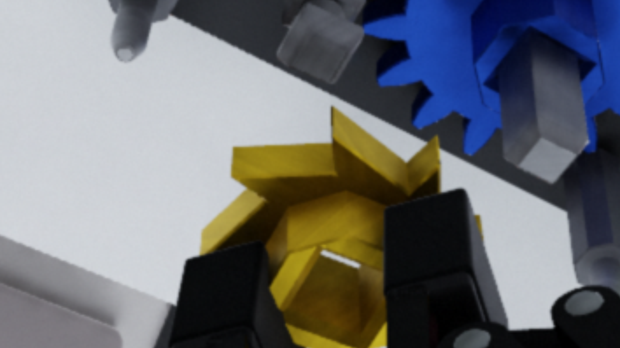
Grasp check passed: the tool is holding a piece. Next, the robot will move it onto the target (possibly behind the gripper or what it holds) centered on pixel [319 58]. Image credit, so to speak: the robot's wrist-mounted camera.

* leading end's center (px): [340, 221]
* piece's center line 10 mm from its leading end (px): [341, 276]
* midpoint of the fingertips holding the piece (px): [349, 285]
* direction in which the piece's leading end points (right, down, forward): [0.00, -0.61, 0.79]
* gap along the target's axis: 19.3 mm
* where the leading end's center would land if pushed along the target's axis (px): [346, 123]
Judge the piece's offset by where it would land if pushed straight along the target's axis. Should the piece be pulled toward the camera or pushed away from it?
pulled
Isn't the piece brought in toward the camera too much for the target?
No
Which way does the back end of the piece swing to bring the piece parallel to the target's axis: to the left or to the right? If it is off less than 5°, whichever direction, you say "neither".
neither
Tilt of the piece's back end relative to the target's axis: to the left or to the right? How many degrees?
right, 3°
